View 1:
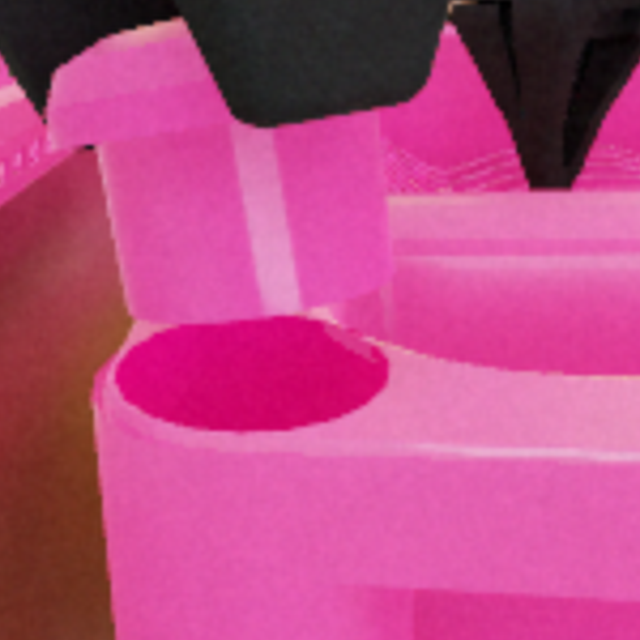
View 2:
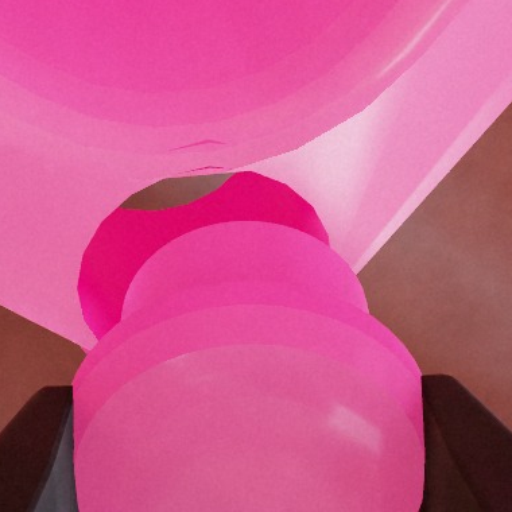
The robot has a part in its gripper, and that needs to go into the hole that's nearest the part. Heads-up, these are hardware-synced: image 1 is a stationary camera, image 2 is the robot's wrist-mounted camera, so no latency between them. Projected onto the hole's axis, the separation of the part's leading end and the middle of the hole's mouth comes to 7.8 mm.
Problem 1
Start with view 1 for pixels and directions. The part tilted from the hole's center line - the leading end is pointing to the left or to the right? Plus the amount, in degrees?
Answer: right, 7°
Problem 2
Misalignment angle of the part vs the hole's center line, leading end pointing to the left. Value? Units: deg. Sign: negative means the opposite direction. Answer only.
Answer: -7
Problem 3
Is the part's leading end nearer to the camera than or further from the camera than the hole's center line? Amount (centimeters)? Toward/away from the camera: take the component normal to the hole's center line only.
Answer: nearer, 0.2 cm
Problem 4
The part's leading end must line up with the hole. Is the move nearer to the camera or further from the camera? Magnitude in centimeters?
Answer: further, 0.2 cm
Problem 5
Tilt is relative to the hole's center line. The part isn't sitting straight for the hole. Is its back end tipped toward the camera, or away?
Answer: Away
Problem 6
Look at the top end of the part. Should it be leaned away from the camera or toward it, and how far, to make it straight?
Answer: Toward the camera, 9 degrees
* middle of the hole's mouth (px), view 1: [250, 367]
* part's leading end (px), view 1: [259, 289]
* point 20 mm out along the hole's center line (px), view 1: [242, 140]
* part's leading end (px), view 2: [244, 324]
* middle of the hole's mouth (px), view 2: [206, 276]
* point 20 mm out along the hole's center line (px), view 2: [251, 413]
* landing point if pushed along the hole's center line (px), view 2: [227, 275]
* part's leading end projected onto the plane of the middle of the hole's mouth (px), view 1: [262, 375]
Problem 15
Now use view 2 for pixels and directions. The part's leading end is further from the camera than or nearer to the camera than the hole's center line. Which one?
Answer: further
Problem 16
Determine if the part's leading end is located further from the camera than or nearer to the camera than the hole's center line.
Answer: further
